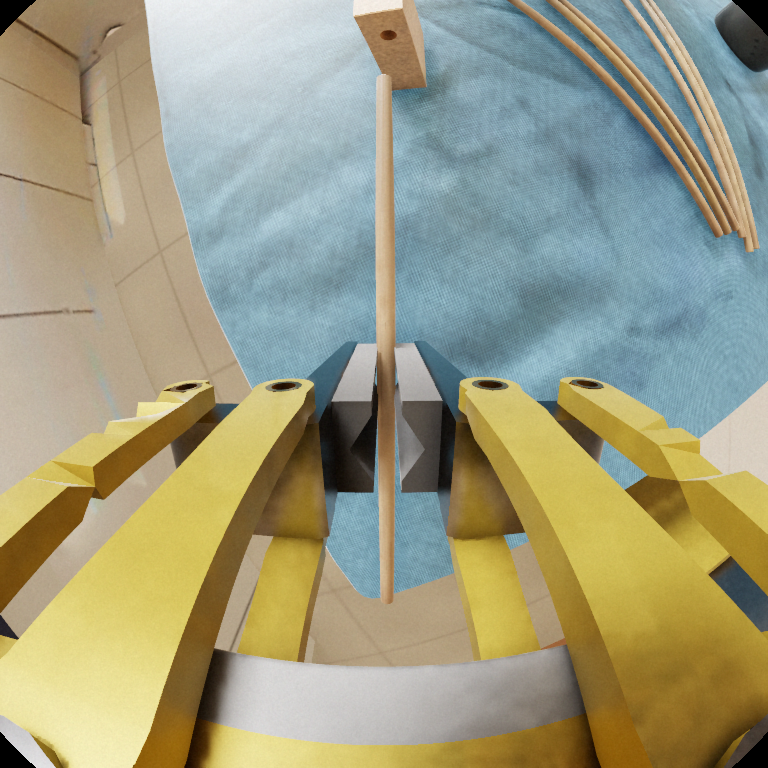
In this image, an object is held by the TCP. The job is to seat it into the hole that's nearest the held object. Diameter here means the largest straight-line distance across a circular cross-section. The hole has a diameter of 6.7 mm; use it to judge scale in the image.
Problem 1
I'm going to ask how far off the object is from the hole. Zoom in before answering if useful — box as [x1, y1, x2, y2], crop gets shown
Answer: [300, 0, 470, 170]
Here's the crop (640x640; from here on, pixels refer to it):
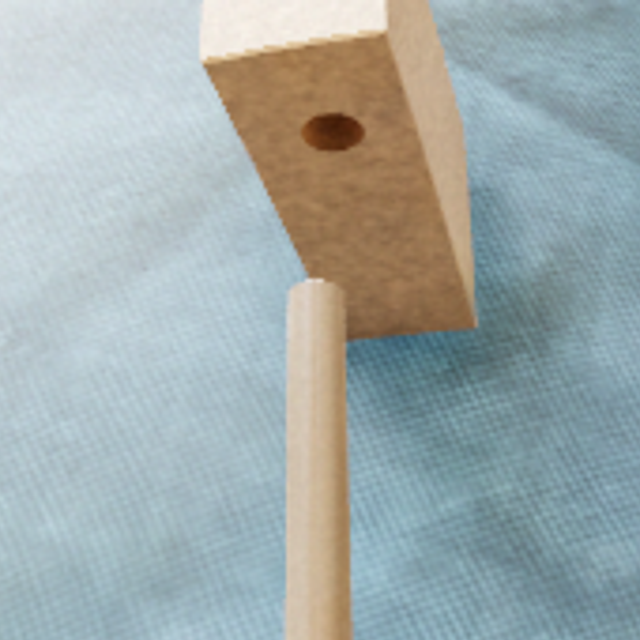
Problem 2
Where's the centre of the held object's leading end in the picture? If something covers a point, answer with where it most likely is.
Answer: [316, 289]
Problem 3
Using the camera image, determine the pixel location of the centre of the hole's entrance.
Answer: [332, 132]
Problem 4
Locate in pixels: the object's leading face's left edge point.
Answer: [287, 290]
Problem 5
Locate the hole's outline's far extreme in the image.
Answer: [332, 151]
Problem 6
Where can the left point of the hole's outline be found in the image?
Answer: [300, 132]
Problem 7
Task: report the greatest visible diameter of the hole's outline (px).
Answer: 63
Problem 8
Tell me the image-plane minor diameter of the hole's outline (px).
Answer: 38
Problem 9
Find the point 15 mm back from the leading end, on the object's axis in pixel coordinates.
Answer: [317, 418]
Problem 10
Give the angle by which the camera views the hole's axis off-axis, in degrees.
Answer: 45
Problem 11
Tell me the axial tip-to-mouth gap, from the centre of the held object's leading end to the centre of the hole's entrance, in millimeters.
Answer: 29.3
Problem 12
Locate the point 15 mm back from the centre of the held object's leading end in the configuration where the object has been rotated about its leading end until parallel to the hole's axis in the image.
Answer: [316, 409]
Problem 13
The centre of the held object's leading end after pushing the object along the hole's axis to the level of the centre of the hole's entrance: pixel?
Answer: [315, 96]
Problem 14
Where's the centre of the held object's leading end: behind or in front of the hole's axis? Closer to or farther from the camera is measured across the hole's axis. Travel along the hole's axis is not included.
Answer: in front
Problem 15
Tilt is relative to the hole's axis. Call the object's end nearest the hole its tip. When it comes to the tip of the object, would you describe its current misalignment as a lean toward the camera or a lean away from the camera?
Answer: Toward
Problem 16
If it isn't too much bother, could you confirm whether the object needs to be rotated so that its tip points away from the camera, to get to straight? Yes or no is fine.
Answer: Yes
